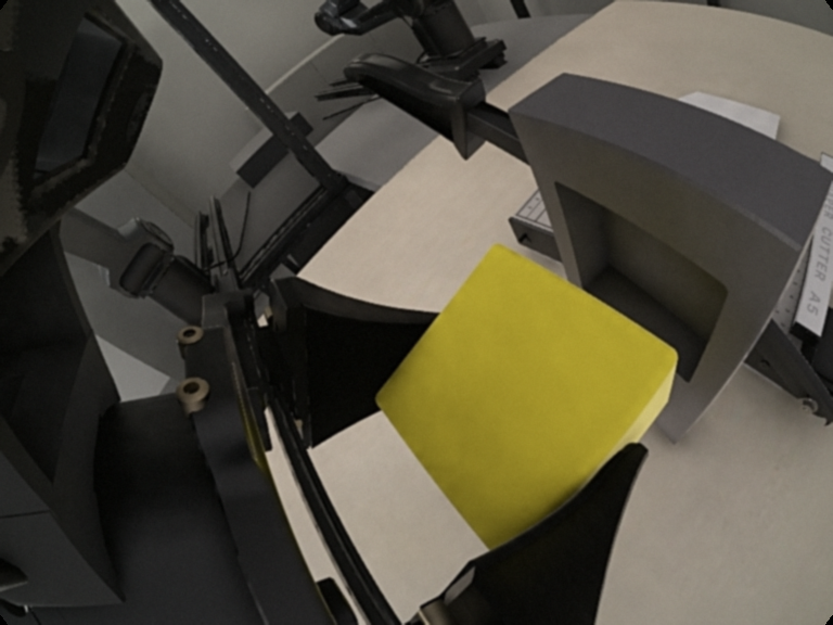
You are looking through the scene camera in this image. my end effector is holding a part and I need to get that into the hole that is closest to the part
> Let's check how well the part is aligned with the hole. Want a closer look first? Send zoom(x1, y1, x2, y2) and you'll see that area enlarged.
zoom(360, 70, 820, 530)
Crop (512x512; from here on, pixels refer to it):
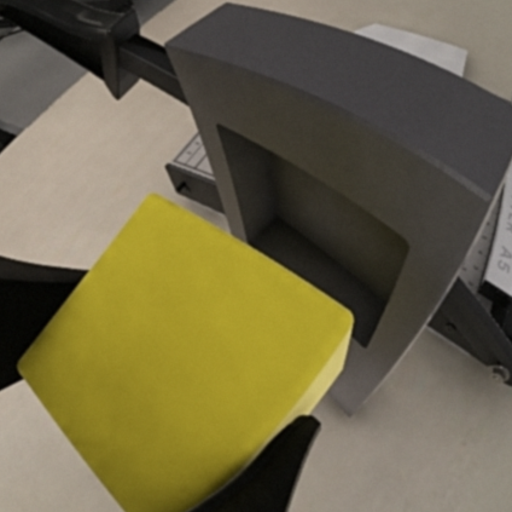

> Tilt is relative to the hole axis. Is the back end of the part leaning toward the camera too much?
No

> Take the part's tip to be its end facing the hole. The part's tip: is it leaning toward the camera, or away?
toward

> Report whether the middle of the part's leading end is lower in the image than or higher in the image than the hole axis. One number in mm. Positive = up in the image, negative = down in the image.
-0.4

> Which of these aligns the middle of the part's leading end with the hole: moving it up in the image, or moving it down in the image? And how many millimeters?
Up, 0.4 mm

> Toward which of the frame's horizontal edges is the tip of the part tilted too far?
Toward the top edge

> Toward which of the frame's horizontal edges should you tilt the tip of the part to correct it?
Toward the bottom edge
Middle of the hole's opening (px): (305, 243)
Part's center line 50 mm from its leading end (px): (154, 422)
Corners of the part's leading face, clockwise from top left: (149, 187), (357, 313), (345, 364), (216, 272)
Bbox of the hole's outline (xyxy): [214, 121, 411, 350]
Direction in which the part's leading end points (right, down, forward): [0.61, -0.79, -0.10]
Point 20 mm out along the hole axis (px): (259, 288)
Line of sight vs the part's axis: 79.6°
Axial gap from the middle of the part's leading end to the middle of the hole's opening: 18.1 mm
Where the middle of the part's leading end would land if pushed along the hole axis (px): (305, 245)
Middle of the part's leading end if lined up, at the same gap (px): (264, 284)
